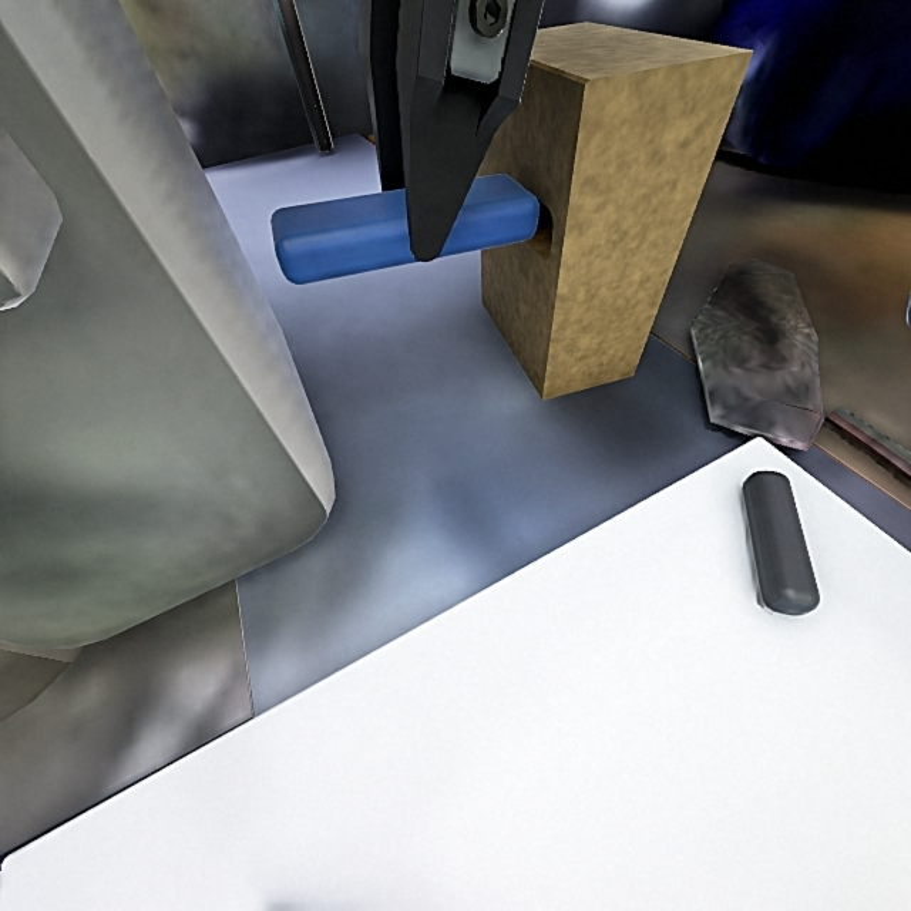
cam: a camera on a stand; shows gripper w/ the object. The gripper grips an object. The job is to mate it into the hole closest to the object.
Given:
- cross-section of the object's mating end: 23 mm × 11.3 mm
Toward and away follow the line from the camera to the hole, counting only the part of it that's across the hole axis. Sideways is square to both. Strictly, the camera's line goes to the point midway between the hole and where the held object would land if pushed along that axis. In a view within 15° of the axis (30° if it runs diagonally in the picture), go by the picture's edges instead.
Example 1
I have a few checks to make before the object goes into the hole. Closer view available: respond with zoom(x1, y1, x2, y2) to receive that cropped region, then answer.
zoom(170, 0, 620, 450)
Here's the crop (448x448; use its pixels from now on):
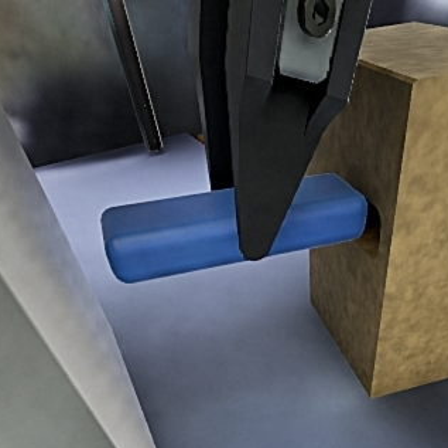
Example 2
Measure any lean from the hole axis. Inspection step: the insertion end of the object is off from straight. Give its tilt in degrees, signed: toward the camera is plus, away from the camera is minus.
-5°
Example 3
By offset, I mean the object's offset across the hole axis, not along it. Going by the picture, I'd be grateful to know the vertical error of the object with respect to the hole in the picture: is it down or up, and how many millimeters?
Up, 5 mm
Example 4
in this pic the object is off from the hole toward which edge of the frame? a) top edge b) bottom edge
a
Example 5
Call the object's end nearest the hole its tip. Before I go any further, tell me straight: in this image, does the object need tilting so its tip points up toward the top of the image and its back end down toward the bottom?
Yes
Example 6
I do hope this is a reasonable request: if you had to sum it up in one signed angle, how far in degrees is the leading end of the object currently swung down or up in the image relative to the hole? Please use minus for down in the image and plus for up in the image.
-2°
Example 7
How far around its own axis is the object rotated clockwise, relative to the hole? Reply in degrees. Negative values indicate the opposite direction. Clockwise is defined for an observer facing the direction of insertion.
1
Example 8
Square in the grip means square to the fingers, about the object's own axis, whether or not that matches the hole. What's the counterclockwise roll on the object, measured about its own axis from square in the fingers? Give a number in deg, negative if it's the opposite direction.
-1
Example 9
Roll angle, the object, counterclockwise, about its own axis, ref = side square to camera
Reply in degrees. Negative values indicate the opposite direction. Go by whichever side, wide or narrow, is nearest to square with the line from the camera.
-22
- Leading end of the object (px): (352,204)
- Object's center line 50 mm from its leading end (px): (177,234)
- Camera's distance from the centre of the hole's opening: 13.1 cm
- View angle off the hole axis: 67°
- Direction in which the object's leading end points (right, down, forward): [0.94, -0.29, 0.20]
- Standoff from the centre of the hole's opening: 2 mm
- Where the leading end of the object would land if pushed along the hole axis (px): (357,202)
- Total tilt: 5°
